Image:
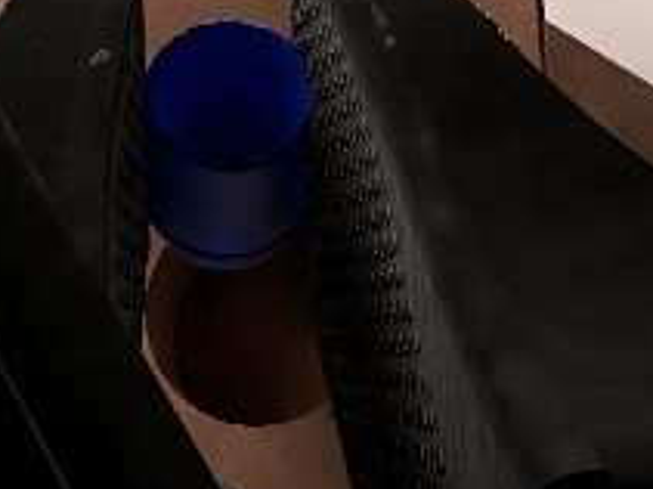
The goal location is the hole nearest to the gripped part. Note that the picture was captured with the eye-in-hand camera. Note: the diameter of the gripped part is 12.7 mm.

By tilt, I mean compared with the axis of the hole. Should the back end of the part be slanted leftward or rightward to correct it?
It should be slanted leftward.
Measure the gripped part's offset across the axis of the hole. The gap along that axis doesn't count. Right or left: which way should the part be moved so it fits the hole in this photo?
right
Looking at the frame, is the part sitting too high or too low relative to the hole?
Too high
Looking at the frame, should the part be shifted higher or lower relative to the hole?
Lower
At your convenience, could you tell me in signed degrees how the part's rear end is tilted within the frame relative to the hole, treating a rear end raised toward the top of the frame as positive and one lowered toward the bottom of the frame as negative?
+9°
